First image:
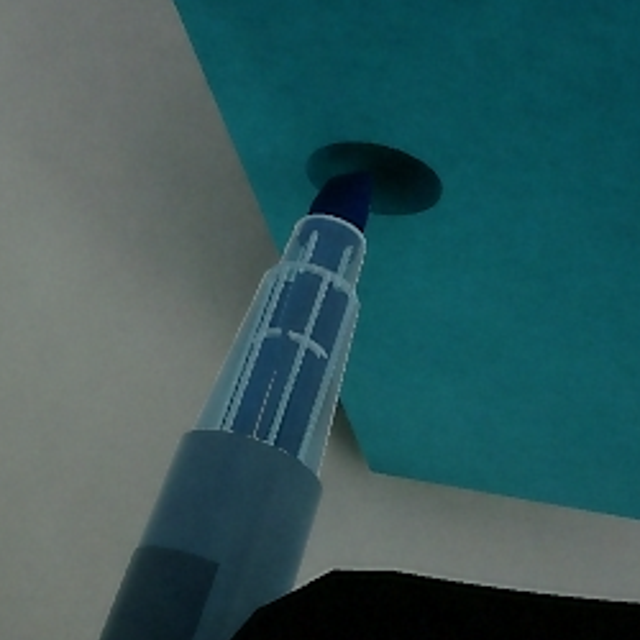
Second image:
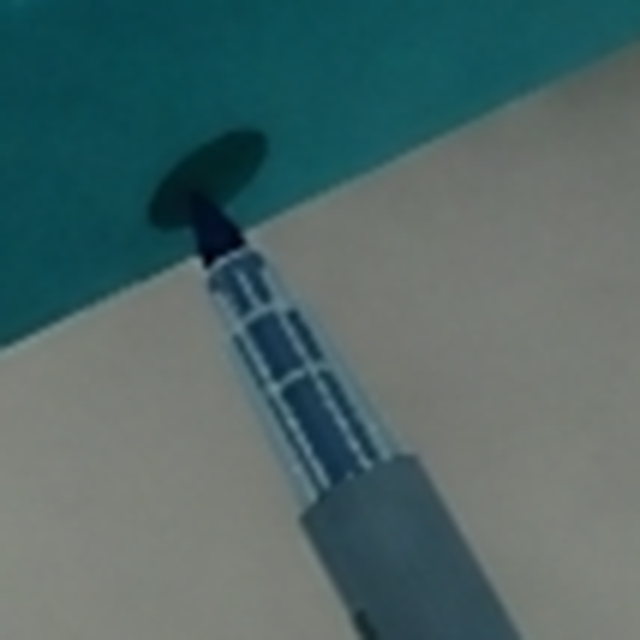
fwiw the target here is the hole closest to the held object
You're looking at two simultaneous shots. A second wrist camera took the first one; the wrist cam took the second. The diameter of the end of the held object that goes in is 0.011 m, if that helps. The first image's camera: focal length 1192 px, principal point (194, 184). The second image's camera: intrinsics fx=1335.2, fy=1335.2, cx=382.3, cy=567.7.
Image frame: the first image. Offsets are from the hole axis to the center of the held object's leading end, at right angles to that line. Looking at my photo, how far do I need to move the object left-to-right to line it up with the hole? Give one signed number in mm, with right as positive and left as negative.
+1.7 mm
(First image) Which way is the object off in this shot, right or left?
It's off to the left.
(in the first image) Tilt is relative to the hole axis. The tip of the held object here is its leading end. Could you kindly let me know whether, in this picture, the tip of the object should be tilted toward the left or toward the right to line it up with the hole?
The tip should be tilted toward the left.
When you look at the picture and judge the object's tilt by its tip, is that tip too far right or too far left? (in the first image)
The tip is too far right.
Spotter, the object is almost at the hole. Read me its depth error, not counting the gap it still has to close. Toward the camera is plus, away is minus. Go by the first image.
+0.8 mm
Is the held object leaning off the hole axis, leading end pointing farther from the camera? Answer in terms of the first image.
yes
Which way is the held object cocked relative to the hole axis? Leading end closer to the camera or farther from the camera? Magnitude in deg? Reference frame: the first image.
farther, 5°
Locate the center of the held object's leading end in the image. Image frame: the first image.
(352, 174)
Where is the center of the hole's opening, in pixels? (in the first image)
(372, 180)
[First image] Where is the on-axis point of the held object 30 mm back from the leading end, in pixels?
(236, 506)
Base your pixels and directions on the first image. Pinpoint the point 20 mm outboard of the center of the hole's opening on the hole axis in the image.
(323, 401)
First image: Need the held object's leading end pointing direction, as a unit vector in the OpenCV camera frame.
[0.34, -0.78, 0.52]
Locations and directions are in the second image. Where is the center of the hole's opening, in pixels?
(208, 181)
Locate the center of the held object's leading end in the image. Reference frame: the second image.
(196, 201)
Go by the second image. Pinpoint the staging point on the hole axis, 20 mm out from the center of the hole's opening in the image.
(353, 377)
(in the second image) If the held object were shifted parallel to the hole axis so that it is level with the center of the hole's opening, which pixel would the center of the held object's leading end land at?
(193, 197)
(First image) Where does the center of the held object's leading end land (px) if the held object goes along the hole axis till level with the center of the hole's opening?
(353, 171)
